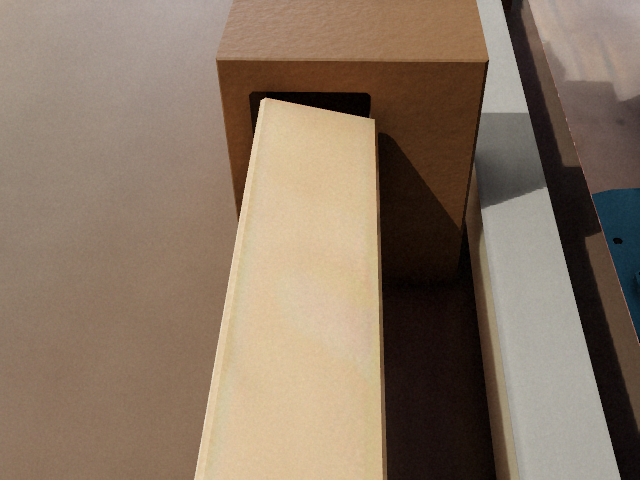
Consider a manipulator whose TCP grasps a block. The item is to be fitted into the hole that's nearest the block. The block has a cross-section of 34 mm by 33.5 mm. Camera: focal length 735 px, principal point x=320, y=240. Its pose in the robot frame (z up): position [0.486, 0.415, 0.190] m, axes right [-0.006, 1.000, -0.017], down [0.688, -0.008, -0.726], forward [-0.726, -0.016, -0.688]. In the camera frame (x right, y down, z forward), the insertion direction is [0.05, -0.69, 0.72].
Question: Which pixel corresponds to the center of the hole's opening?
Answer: x=311, y=143
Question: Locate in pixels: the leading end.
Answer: x=308, y=153
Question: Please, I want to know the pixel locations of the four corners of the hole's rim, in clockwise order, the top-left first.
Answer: x=248, y=91, x=371, y=92, x=368, y=189, x=258, y=187
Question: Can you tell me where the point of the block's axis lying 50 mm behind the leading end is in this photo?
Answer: x=298, y=278
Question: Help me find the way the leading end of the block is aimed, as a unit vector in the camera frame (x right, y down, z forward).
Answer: [0.04, -0.70, 0.71]
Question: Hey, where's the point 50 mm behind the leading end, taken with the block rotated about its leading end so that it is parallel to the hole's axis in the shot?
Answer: x=295, y=275
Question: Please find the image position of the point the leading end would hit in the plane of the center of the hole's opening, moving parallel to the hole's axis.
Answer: x=309, y=148
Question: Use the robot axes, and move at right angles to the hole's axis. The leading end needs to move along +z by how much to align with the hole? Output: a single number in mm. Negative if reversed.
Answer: 2
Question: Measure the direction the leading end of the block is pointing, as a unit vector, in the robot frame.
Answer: [-1.00, 0.03, 0.02]
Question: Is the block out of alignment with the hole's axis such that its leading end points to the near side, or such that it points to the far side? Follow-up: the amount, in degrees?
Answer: near side, 1 degree
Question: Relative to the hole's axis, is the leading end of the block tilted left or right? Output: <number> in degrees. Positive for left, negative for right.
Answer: 1
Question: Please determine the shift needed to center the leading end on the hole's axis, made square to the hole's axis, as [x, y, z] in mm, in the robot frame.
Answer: [0.0, 0.7, 2.1]
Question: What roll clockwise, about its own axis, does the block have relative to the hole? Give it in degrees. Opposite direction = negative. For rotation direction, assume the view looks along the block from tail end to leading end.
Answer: 13
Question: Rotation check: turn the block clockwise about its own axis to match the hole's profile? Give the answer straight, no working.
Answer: no
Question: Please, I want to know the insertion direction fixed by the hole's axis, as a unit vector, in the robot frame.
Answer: [-1.00, 0.05, 0.00]
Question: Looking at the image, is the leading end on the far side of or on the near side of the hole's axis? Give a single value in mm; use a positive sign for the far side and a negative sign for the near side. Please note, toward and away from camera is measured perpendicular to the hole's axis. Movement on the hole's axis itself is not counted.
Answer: 2
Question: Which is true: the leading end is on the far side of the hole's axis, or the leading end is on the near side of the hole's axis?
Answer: far side
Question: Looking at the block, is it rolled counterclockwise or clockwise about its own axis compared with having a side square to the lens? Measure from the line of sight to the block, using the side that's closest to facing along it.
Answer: clockwise
